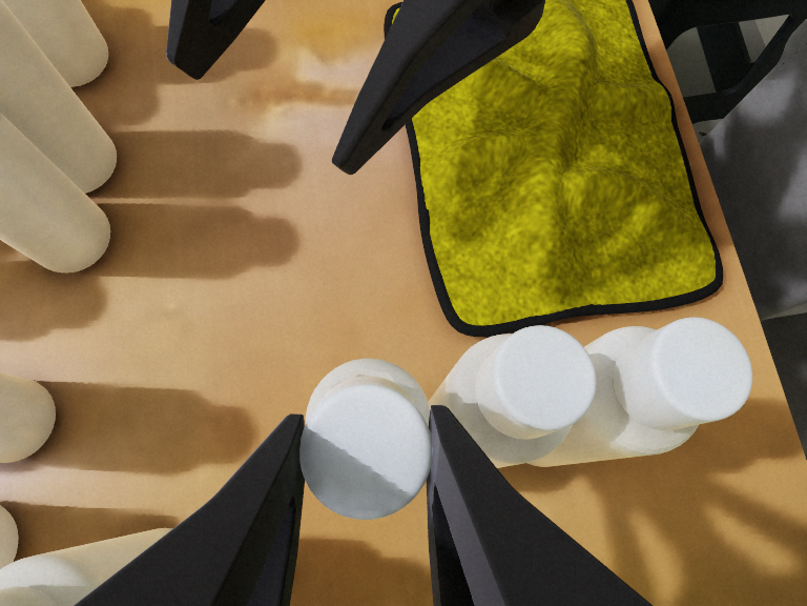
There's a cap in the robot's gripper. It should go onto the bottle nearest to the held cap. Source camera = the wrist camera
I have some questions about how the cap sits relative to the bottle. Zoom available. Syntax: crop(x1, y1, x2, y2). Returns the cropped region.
crop(270, 320, 480, 530)
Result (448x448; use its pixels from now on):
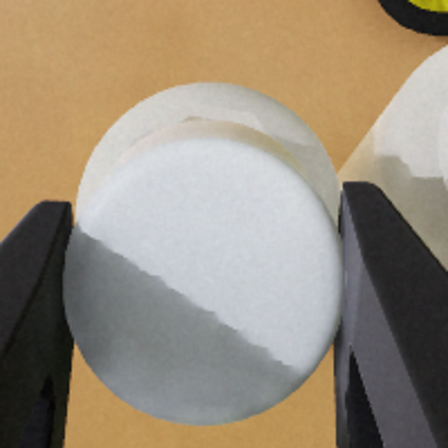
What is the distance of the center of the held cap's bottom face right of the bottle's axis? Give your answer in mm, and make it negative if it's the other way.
0
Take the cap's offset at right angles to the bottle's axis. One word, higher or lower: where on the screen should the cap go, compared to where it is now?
higher
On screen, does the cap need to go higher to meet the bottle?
Yes
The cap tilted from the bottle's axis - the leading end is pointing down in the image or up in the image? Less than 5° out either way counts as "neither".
Up
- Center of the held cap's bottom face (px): (207, 240)
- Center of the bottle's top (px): (207, 189)
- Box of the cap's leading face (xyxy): [86, 119, 327, 363]
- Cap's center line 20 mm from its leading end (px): (205, 277)
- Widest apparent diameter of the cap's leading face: 245 px
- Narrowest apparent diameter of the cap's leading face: 239 px
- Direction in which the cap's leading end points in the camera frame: [-0.05, 0.06, 1.00]
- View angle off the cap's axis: 9°
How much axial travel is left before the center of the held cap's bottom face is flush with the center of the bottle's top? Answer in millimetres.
Hard to tell from nearly end-on: roughly 4 to 19 mm. A side view would settle it.
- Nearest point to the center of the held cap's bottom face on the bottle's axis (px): (206, 180)
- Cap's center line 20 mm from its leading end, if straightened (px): (205, 226)
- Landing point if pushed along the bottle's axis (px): (208, 245)
